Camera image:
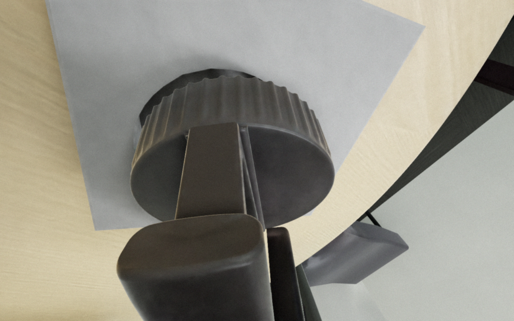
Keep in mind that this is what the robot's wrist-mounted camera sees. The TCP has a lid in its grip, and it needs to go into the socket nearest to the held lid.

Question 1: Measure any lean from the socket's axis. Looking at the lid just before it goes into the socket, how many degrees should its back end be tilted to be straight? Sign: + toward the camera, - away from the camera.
+10°
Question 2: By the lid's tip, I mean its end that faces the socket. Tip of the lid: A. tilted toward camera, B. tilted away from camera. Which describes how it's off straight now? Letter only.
A
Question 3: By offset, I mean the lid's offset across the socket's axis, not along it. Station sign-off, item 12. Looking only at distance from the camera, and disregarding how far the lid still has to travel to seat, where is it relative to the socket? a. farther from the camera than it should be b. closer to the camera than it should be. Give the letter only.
b
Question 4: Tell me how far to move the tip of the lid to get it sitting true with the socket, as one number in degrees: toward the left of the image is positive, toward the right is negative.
12°
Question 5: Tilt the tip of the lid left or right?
Left
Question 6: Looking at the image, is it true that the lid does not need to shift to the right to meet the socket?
Yes
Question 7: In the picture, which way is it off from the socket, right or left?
right
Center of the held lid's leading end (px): (235, 152)
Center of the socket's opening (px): (220, 147)
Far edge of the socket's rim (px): (237, 196)
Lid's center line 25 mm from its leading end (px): (238, 208)
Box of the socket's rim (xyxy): [133, 69, 292, 200]
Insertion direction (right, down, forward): [-0.28, -0.62, 0.73]
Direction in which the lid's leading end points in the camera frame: [-0.10, -0.78, 0.62]
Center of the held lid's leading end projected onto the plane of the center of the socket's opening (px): (229, 134)
